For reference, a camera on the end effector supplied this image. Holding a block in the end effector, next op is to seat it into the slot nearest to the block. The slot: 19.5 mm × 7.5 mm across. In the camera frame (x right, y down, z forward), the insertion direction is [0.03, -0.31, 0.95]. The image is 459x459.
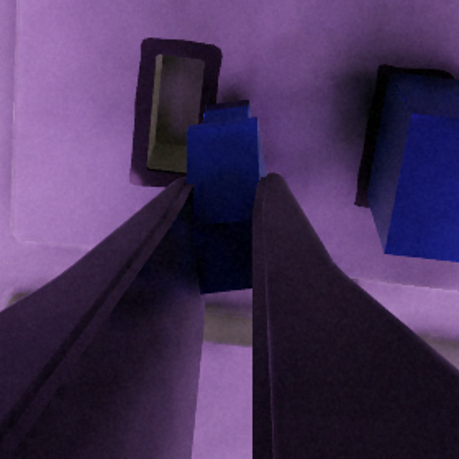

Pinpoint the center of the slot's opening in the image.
[174, 116]
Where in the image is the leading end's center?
[236, 157]
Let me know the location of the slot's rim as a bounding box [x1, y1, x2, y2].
[145, 53, 205, 176]
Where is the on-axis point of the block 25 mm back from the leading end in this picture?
[230, 252]
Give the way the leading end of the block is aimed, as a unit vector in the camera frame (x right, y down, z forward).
[0.03, -0.34, 0.94]
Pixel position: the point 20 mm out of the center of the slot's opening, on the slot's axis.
[158, 175]
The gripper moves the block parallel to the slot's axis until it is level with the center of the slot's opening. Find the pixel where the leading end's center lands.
[237, 150]
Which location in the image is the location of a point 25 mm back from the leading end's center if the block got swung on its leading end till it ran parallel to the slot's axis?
[230, 245]
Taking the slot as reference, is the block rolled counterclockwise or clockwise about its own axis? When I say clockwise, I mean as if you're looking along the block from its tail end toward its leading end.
counterclockwise
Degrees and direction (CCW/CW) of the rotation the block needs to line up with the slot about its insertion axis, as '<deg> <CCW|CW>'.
16 CW
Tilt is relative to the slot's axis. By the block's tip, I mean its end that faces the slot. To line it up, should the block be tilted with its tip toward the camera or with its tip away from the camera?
Tilt it 2° with its tip away from the camera.
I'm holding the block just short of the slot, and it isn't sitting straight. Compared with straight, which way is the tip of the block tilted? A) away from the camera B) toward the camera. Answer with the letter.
B
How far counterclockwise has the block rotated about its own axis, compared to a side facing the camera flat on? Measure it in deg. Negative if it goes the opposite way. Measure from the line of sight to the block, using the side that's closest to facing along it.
13
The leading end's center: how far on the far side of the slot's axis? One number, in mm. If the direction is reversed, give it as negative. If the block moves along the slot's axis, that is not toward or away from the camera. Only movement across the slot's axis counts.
3.9
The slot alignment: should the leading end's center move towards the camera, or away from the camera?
towards
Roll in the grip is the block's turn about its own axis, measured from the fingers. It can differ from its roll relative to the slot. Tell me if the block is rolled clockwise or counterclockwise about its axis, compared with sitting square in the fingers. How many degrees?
counterclockwise, 4°
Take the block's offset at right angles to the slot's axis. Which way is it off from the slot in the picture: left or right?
Right
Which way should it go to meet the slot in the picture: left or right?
Left
